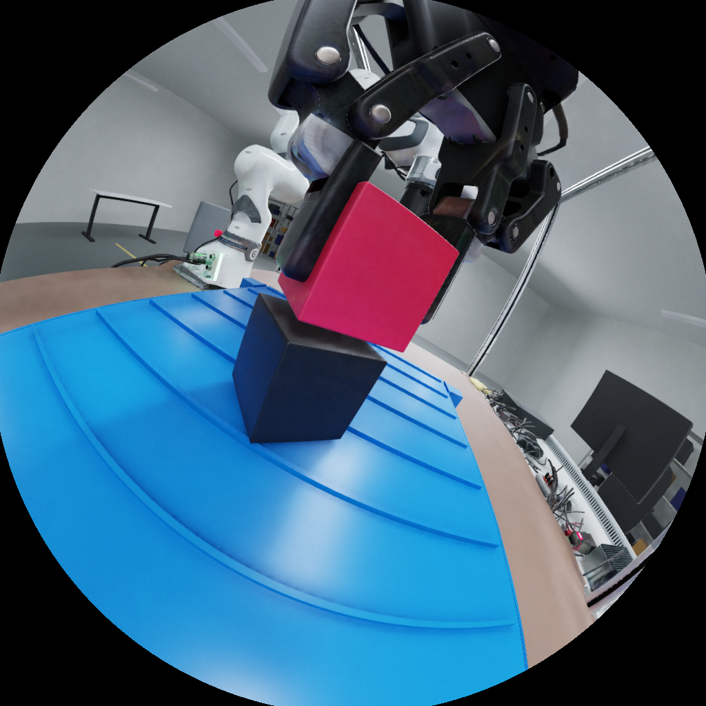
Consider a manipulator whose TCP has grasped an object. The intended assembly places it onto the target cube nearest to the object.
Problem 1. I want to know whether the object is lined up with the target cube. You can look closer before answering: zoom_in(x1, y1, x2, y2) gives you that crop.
zoom_in(170, 90, 460, 380)
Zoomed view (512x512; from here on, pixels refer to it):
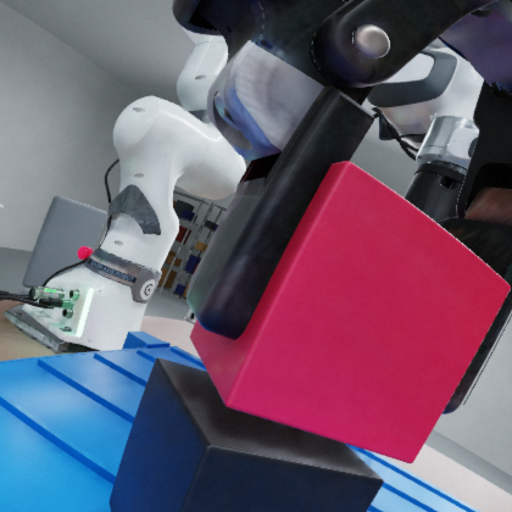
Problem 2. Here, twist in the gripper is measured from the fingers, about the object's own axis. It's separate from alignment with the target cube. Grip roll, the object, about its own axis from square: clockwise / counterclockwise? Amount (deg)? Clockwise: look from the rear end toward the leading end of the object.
clockwise, 2°
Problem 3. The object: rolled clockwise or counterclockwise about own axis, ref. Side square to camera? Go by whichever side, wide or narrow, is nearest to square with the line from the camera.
counterclockwise
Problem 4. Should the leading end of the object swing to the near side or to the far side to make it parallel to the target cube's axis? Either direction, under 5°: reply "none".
none
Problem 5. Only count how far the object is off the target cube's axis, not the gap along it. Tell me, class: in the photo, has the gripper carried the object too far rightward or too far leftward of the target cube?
It has carried it too far rightward.
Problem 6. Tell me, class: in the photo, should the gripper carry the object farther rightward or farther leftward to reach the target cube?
It should carry it farther leftward.
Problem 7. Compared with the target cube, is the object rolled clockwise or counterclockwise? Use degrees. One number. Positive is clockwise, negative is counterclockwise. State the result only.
7
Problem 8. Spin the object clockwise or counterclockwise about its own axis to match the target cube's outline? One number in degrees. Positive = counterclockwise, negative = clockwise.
7
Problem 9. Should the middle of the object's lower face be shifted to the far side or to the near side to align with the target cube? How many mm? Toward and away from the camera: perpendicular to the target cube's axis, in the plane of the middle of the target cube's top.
near side, 1 mm
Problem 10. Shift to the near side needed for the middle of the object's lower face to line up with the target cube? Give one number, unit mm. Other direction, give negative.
1
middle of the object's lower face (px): (291, 395)
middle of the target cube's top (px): (264, 414)
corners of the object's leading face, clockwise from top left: (188, 337), (329, 388), (412, 465), (224, 407)
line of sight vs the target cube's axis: 74°
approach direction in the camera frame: [-0.45, 0.84, 0.31]
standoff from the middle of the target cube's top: 5 mm
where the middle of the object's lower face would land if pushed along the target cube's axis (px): (279, 419)
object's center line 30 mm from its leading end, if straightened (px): (369, 246)
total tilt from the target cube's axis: 0°
